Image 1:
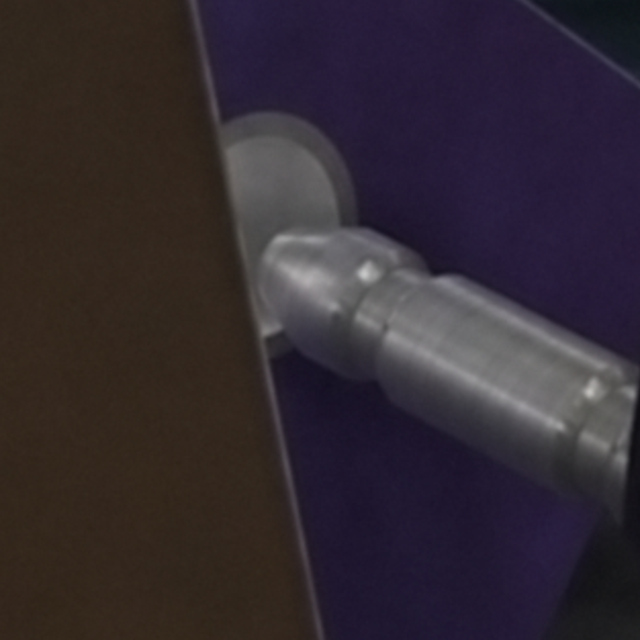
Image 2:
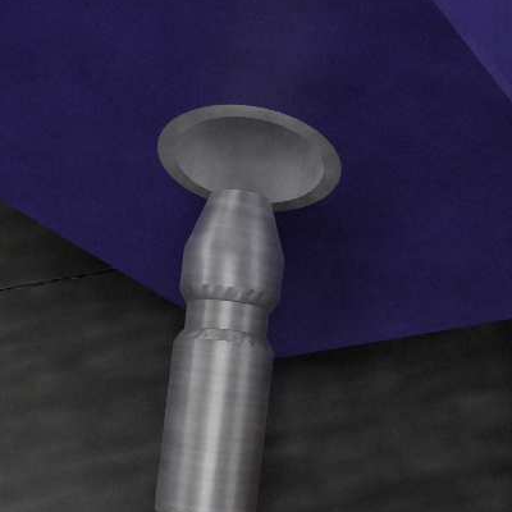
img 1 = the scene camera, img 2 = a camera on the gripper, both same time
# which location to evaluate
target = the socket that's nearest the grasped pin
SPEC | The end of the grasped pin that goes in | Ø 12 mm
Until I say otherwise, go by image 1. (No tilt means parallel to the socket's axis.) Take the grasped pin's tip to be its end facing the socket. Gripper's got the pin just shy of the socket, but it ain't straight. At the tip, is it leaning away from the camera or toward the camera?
Toward
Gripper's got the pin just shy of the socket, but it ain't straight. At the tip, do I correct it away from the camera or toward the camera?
Away
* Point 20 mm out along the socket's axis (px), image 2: (224, 318)
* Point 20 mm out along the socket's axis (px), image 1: (406, 271)
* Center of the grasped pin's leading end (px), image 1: (285, 265)
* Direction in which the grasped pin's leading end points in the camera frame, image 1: [-0.67, -0.39, 0.63]
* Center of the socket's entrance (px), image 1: (259, 237)
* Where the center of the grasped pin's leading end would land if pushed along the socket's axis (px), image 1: (261, 259)
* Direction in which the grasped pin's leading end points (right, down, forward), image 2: [0.11, -0.99, 0.01]
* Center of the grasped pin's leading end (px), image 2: (241, 196)
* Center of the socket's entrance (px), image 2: (248, 162)
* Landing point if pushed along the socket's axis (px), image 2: (245, 171)
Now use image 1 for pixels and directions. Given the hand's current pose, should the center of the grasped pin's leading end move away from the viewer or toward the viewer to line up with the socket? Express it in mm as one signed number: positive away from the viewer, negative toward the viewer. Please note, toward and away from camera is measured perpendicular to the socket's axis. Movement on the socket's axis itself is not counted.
-1
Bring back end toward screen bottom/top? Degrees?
Toward screen top, 11°
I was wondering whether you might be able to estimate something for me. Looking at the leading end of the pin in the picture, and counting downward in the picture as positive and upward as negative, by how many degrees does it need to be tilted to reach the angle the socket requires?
+11°
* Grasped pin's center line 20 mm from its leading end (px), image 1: (447, 350)
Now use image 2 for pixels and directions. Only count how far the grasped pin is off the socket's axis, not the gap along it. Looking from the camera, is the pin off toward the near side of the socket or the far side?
Far side
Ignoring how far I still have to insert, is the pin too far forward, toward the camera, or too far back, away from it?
It's too far back.
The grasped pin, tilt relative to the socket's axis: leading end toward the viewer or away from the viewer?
Toward
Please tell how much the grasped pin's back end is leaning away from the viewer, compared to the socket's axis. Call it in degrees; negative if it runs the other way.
14
